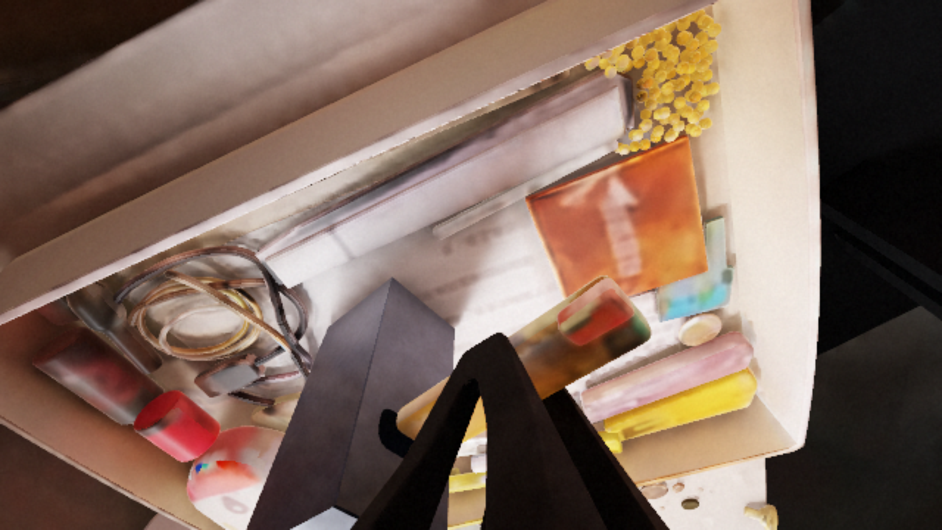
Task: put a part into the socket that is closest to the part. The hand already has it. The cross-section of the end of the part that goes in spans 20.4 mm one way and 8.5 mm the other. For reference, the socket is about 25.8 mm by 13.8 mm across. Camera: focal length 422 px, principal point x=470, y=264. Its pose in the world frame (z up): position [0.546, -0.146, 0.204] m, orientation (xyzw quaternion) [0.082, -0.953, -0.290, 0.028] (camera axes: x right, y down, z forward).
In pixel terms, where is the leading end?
x=417, y=435
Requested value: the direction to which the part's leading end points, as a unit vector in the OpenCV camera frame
[-0.71, 0.57, 0.42]
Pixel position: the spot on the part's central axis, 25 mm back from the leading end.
x=474, y=400
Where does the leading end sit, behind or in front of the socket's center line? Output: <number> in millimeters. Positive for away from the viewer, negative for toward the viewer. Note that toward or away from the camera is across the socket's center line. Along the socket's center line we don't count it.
-5
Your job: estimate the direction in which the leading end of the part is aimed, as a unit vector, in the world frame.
[0.57, 0.82, -0.04]
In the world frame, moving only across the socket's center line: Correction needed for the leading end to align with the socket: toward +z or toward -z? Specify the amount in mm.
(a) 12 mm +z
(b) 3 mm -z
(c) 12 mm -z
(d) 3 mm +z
b
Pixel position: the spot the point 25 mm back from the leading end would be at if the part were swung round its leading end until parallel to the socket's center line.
x=478, y=400
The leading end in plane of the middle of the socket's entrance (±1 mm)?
No
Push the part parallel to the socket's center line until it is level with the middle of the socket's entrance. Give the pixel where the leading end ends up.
x=399, y=445
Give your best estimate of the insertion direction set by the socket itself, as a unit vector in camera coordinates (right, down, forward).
[-0.75, 0.55, 0.36]
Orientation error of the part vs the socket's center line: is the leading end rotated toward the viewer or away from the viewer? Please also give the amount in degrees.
4° away
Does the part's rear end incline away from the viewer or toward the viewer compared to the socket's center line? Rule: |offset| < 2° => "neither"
Toward
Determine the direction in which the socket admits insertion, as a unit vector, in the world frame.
[0.63, 0.78, 0.00]
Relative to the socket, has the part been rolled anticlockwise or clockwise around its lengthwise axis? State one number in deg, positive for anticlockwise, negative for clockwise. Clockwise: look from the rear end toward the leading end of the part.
-2
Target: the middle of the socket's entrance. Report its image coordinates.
x=408, y=440
